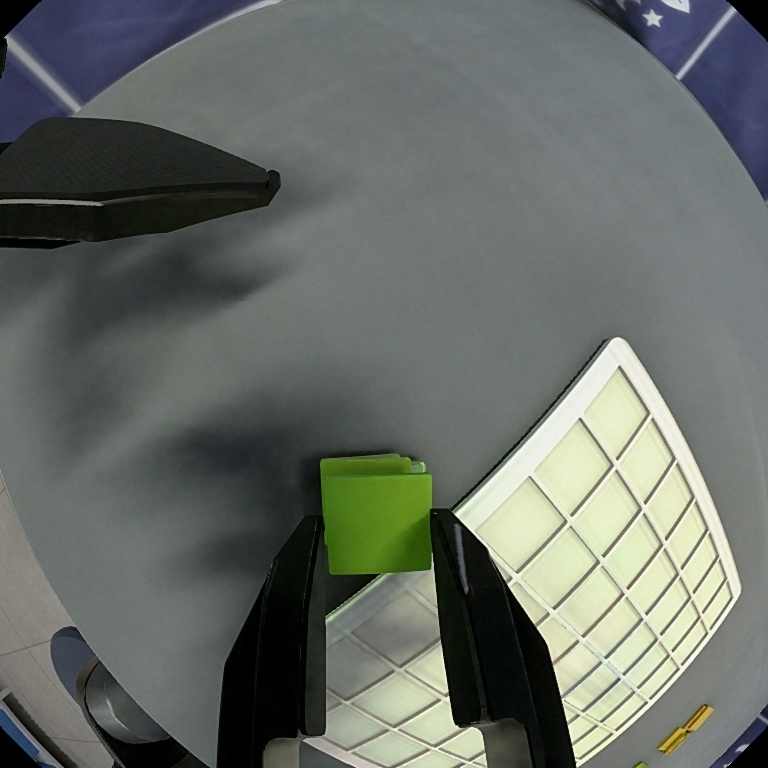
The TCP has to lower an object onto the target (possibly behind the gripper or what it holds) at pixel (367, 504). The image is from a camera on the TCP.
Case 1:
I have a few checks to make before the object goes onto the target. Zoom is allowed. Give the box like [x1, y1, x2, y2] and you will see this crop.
[290, 420, 470, 600]
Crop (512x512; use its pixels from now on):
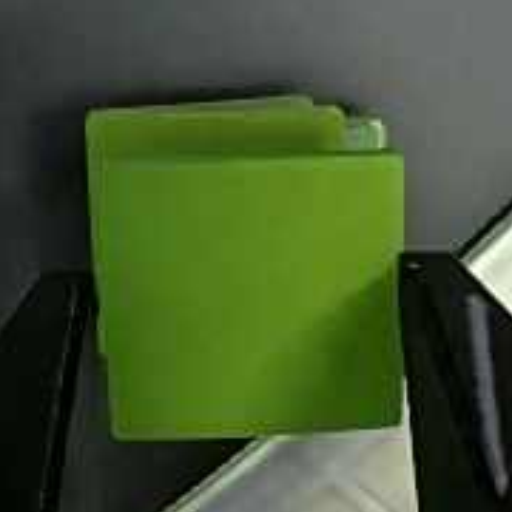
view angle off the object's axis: 19°
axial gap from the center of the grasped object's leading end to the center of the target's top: 14.2 mm
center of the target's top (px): (219, 238)
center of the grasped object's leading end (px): (252, 294)
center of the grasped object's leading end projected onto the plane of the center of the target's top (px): (245, 251)
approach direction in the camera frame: [-0.07, 0.06, 1.00]
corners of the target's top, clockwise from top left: (84, 115), (344, 107), (348, 349), (98, 359)
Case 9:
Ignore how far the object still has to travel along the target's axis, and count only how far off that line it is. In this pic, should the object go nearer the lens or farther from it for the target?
Nearer
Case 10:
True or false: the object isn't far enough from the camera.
False
